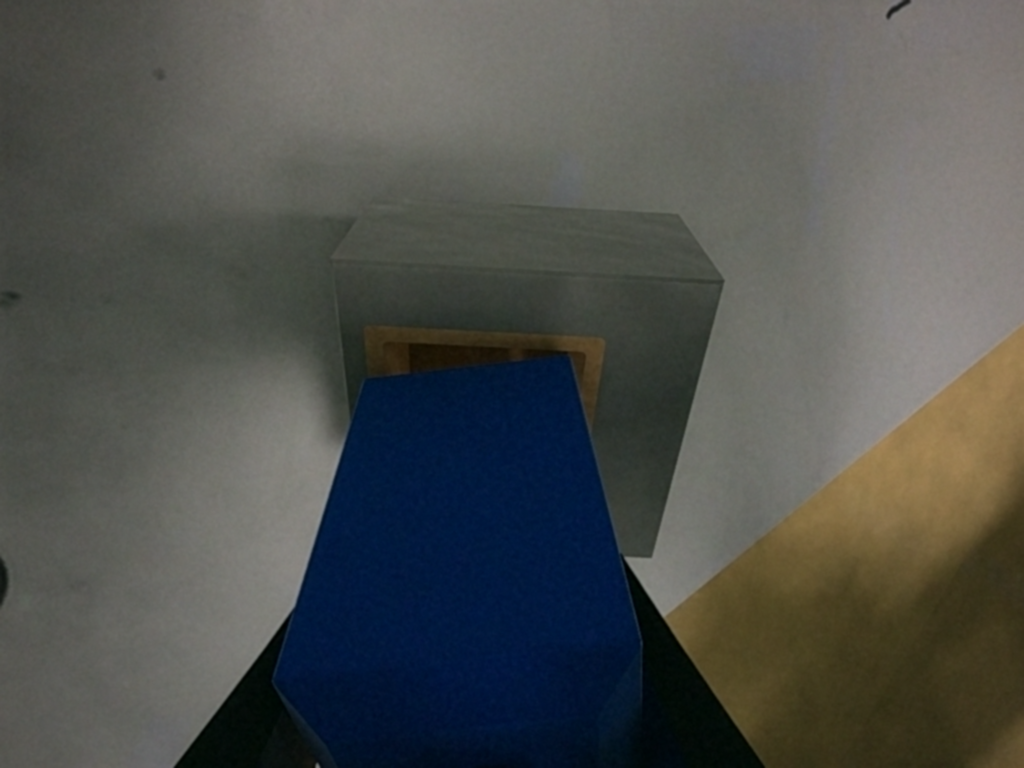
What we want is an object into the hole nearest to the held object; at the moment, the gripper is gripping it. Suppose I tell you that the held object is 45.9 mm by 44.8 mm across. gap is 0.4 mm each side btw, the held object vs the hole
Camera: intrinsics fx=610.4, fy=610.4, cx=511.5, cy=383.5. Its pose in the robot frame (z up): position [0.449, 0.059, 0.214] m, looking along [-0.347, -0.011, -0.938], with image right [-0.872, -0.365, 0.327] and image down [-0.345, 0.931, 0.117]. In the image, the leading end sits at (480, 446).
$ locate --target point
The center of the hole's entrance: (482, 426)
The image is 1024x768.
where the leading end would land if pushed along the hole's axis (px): (481, 426)

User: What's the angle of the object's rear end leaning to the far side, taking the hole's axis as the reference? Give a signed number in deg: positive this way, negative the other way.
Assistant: -1
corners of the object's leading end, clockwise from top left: (361, 377), (570, 353), (580, 504), (403, 524)
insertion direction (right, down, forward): [0.01, -0.54, 0.84]
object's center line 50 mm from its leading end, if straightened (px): (463, 632)

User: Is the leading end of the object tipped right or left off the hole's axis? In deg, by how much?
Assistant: left, 3°

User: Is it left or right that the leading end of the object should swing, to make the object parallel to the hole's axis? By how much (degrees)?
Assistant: right, 3°
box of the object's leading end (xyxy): [361, 353, 580, 524]

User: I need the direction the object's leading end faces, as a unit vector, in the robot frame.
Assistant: [-0.07, -0.49, -0.87]

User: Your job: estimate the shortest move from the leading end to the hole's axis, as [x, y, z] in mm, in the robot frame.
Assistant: [-0.1, 0.1, 0.0]
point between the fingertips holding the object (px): (477, 574)

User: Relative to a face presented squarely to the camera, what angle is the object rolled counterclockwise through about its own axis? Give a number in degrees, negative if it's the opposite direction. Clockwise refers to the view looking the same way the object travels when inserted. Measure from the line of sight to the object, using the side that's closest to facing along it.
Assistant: 8
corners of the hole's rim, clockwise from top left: (382, 341), (586, 351), (566, 498), (392, 490)
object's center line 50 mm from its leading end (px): (479, 631)

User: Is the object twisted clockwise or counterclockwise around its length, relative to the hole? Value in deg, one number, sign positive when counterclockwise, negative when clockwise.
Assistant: 9

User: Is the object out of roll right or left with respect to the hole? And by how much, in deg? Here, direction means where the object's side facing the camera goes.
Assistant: left, 9°

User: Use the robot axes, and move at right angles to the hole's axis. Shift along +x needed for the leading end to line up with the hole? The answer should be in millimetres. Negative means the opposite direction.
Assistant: -0.1

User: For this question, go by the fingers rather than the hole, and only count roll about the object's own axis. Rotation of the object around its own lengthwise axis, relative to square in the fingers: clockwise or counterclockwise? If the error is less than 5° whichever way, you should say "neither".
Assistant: counterclockwise
